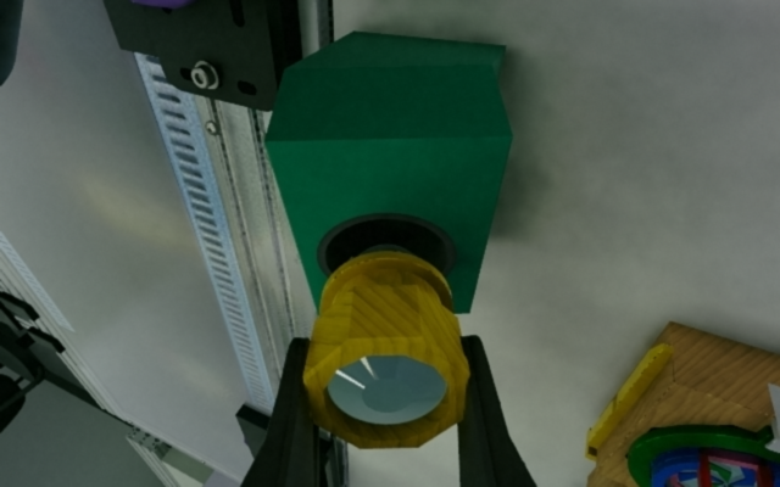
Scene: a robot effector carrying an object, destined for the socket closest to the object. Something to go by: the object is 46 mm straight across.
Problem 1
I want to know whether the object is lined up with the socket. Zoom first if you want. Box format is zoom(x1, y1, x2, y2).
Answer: zoom(250, 167, 570, 487)
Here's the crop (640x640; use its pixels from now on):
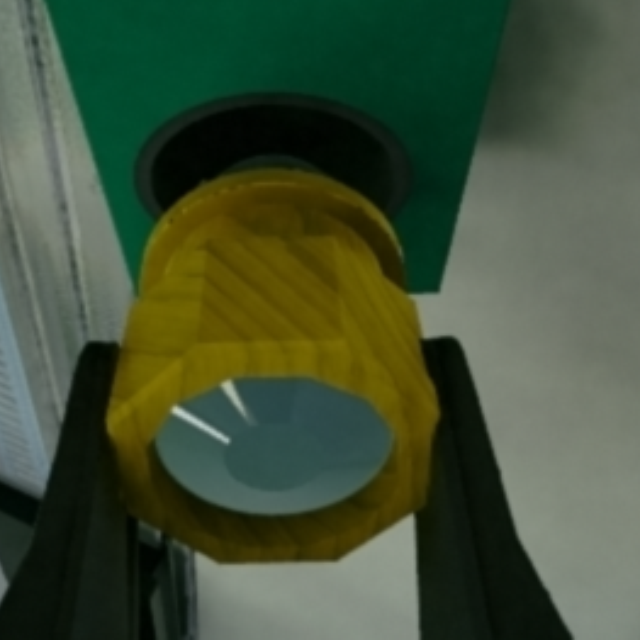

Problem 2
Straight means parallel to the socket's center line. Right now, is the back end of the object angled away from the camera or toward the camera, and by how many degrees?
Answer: Toward the camera, 21 degrees

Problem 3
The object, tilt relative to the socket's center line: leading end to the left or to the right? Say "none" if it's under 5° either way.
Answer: none

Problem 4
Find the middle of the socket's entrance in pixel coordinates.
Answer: [273, 186]

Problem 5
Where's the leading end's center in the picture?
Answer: [272, 210]

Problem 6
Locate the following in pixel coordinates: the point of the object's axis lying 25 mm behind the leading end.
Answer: [273, 292]

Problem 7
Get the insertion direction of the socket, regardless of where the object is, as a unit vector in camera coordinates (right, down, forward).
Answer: [0.00, -0.78, 0.63]

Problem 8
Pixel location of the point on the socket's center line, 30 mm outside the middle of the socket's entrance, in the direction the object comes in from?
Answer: [273, 320]

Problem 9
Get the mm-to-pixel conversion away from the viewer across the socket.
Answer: 2.9

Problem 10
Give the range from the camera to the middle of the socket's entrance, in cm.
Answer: 17.4 cm

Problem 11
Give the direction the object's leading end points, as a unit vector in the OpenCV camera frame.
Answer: [-0.01, -0.51, 0.86]

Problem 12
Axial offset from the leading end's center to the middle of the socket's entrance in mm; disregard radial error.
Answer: 5.9 mm

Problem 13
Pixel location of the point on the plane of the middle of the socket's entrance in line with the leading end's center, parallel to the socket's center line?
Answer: [272, 186]

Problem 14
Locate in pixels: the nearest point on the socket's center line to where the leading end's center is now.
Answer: [273, 210]
